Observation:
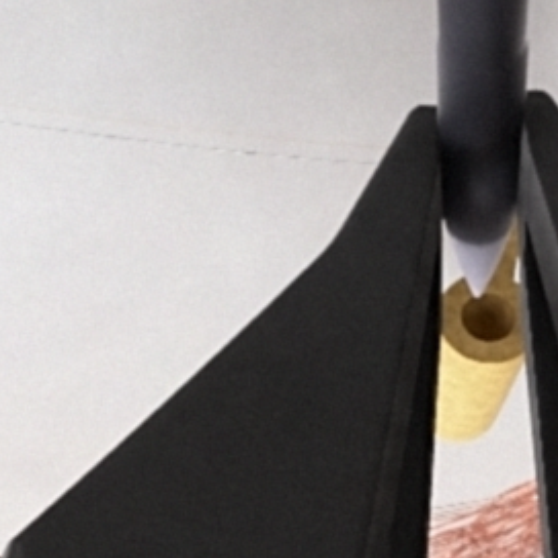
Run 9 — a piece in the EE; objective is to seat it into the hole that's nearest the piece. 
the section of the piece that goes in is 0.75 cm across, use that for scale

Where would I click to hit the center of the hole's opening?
[488, 317]

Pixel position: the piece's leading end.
[477, 295]

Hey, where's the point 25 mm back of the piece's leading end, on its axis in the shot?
[480, 213]

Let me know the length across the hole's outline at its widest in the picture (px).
56

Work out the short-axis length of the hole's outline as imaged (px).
49

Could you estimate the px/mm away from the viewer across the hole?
5.9

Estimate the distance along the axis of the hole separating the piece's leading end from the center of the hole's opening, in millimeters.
8.9

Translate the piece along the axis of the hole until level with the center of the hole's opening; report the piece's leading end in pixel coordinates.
[469, 319]

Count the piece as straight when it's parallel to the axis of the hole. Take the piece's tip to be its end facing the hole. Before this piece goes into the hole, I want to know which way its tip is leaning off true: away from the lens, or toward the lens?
Away from the lens

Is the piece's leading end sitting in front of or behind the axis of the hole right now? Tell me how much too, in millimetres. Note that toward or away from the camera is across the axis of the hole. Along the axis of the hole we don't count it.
1.3 mm in front

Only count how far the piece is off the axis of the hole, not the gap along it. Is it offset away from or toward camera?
Toward
